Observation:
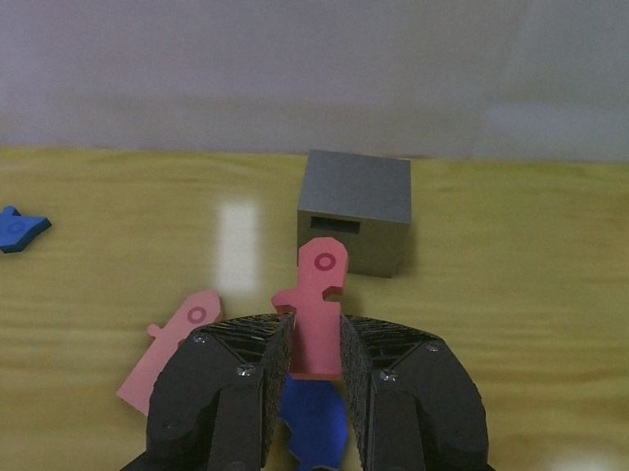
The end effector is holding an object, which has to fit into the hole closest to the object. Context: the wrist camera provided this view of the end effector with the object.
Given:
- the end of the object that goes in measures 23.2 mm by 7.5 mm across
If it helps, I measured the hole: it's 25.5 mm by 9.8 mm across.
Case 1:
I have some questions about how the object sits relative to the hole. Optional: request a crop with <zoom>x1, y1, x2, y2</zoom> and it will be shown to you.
<zoom>230, 150, 490, 410</zoom>
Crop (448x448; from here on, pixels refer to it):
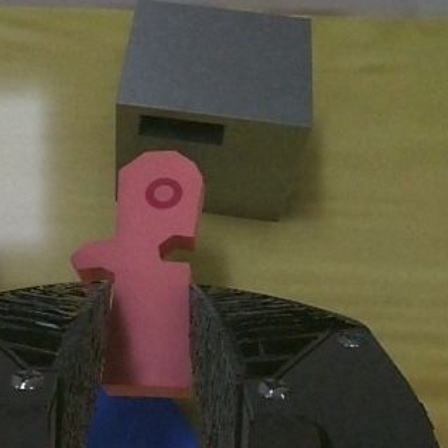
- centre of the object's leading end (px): [162, 158]
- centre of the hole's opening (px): [181, 130]
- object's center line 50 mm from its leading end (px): [150, 326]
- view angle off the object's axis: 54°
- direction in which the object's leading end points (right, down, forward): [0.07, -0.79, 0.60]
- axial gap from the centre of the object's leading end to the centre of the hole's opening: 13 mm
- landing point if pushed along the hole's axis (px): [168, 122]
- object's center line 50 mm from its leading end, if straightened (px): [138, 324]
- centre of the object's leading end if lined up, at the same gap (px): [176, 166]

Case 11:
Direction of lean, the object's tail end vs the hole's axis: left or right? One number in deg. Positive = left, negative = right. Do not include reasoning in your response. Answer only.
-3

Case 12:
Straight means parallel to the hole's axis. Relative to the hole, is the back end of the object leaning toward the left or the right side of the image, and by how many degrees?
Toward the right side, 3 degrees

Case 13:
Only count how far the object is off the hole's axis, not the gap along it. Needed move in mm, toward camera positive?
-3 mm

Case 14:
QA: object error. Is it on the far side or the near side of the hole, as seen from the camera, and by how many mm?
Near side, 3 mm

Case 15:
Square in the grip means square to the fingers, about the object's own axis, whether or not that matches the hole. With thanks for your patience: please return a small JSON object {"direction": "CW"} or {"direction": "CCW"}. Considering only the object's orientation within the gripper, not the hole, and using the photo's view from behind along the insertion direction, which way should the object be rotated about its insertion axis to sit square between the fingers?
{"direction": "CW"}

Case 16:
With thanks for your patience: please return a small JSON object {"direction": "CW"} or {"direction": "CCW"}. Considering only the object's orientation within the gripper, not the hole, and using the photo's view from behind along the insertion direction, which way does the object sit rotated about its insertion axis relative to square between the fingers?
{"direction": "CCW"}

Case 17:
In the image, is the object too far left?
Yes

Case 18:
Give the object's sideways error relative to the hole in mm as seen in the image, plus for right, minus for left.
-4 mm

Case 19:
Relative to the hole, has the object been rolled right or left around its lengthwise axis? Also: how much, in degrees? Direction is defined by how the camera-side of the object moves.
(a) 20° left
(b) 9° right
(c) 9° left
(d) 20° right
c

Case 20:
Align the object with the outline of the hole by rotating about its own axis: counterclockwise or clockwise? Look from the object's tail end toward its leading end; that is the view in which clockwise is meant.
clockwise
